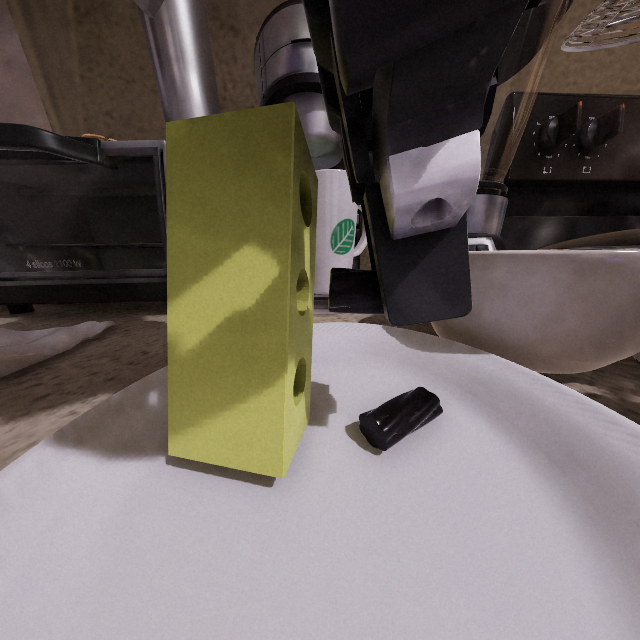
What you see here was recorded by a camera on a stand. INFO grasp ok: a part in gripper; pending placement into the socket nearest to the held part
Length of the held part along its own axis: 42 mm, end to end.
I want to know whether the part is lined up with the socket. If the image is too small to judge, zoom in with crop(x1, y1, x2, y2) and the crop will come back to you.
crop(290, 240, 410, 360)
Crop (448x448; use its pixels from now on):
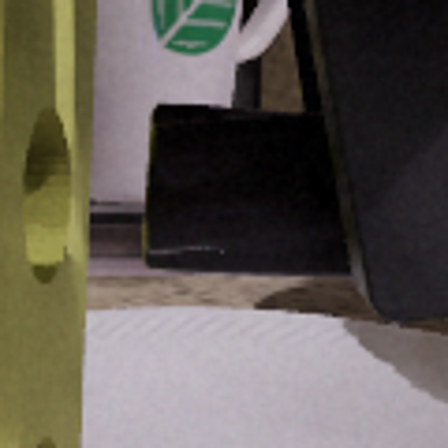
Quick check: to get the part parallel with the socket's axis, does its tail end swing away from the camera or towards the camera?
towards
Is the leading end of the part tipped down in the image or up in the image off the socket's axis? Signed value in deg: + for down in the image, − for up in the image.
-1
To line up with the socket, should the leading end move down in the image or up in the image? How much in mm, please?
down, 1 mm
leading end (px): (140, 186)
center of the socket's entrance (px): (50, 198)
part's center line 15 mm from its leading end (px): (294, 193)
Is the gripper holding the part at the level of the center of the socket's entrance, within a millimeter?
no
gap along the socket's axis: 10 mm
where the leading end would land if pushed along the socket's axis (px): (46, 184)
